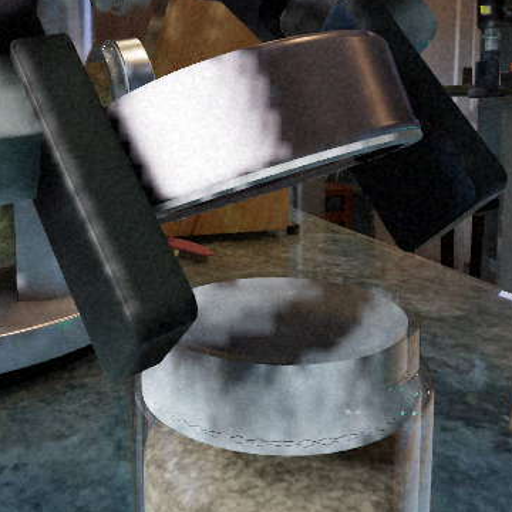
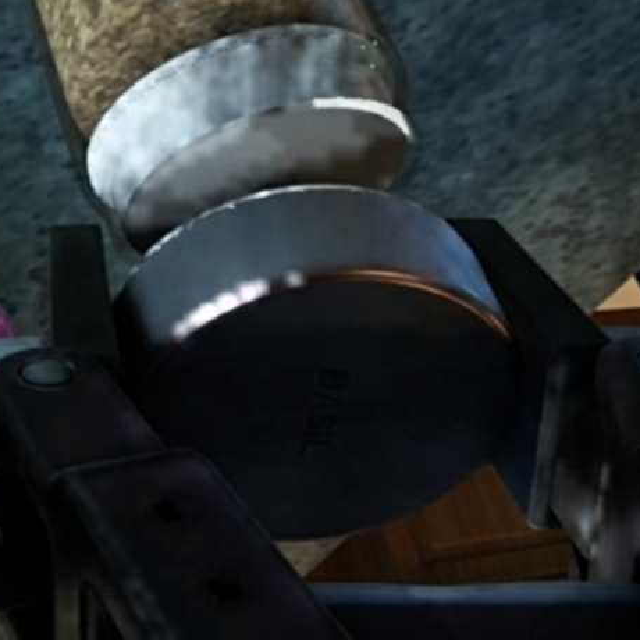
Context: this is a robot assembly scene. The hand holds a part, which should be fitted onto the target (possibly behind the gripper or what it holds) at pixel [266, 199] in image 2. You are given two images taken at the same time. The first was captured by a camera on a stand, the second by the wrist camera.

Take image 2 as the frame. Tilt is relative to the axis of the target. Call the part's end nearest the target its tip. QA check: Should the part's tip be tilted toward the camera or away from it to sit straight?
The tip should be tilted 19° toward the camera.
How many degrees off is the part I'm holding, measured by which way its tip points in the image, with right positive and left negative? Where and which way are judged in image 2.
3°
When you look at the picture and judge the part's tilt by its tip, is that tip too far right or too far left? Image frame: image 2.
The tip is too far right.
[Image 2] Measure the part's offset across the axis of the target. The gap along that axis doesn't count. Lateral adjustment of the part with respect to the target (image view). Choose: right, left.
Right
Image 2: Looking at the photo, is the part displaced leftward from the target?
Yes
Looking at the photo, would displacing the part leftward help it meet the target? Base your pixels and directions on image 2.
No
